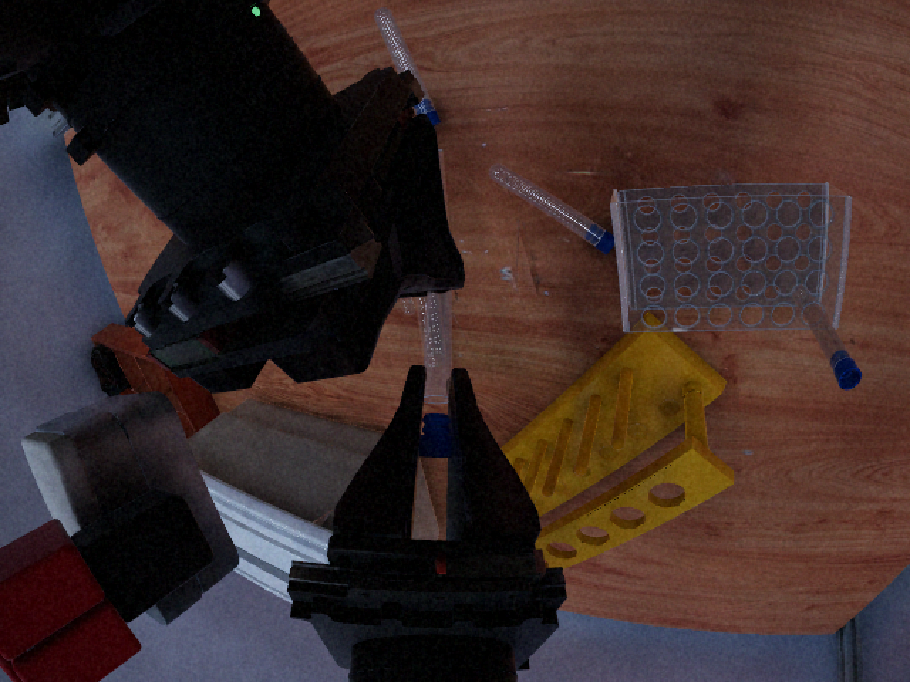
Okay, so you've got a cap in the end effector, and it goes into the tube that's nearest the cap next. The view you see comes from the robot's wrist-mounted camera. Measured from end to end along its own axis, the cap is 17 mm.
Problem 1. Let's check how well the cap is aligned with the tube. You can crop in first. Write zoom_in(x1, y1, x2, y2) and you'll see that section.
zoom_in(360, 380, 510, 530)
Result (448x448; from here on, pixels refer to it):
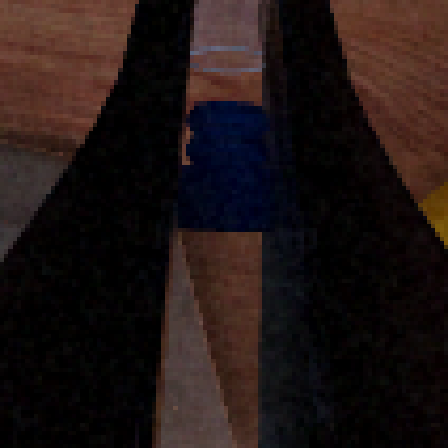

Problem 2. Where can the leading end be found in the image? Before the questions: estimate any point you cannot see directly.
[228, 106]

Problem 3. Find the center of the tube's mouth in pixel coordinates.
[228, 61]

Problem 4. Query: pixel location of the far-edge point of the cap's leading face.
[228, 111]

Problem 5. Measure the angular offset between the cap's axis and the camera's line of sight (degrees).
83°

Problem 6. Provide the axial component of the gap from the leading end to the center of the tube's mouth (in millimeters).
7 mm

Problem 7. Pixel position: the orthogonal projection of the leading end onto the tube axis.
[227, 108]

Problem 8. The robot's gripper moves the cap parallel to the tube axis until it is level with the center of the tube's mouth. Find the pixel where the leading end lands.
[229, 58]

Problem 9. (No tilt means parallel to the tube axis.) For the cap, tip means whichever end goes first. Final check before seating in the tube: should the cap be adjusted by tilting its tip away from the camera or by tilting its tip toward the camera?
It should be adjusted by tilting its tip 6° away from the camera.
